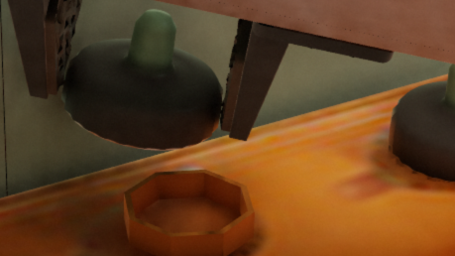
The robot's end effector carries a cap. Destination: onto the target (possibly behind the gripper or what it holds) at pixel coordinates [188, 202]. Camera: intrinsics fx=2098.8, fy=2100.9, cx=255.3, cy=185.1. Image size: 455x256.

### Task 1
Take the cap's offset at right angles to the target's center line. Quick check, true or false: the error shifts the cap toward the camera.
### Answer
False
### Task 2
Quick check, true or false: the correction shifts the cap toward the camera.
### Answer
True
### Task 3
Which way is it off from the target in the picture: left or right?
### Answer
Left
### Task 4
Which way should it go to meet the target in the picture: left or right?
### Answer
Right
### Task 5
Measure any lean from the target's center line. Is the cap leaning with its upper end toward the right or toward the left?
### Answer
Its upper end is leaning toward the right.
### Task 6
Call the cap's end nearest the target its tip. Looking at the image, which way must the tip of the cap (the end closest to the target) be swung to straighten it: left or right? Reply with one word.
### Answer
right
